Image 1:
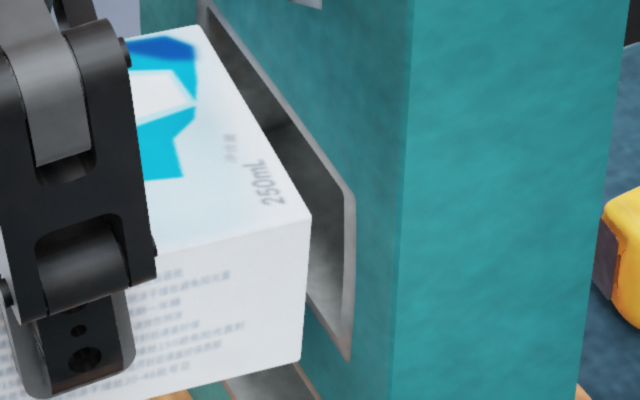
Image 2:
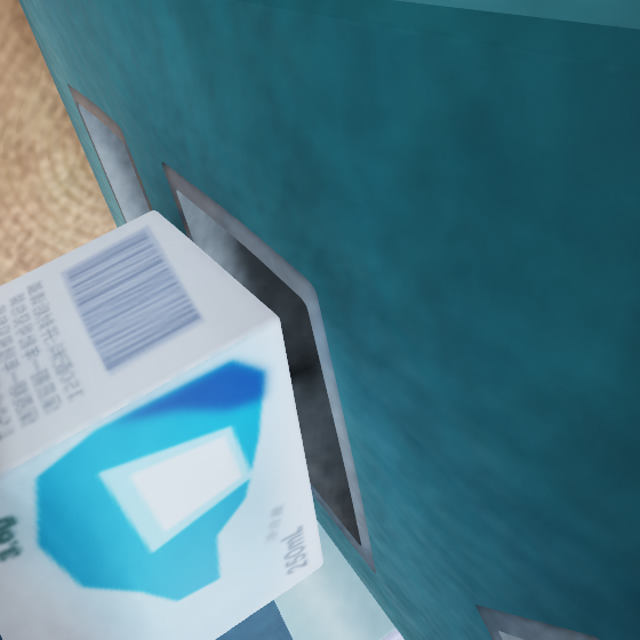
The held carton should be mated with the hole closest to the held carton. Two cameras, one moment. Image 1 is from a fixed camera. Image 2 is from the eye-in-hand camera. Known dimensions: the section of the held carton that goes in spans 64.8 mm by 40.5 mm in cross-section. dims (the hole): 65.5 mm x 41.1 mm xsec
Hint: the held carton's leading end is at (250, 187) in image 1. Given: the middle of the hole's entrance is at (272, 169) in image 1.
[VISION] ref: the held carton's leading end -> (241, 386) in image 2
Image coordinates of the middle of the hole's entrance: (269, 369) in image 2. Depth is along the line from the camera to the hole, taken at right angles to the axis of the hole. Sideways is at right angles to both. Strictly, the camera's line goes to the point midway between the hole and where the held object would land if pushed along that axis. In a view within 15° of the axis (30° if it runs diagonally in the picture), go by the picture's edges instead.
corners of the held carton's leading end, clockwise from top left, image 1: (199, 18), (314, 214), (302, 362), (194, 164)
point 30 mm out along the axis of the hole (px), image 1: (137, 211)
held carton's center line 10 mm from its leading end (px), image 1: (204, 198)
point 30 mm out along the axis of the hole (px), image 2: (127, 453)
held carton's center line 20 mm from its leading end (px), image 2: (148, 440)
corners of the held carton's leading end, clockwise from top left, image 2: (154, 206), (286, 319), (327, 566), (217, 421)
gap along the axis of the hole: 5.7 mm
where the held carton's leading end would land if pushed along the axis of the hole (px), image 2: (267, 371)
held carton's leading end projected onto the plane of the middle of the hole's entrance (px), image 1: (275, 179)
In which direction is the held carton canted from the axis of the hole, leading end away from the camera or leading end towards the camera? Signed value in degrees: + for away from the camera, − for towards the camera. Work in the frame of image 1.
-1
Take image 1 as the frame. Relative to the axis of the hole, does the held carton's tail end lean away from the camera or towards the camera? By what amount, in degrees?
1° away
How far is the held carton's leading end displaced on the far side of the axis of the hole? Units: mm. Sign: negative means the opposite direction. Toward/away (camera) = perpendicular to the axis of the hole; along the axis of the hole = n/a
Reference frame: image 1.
-0.2
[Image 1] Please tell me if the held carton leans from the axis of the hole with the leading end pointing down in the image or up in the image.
down
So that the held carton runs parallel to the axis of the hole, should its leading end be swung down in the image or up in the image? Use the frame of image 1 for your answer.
up
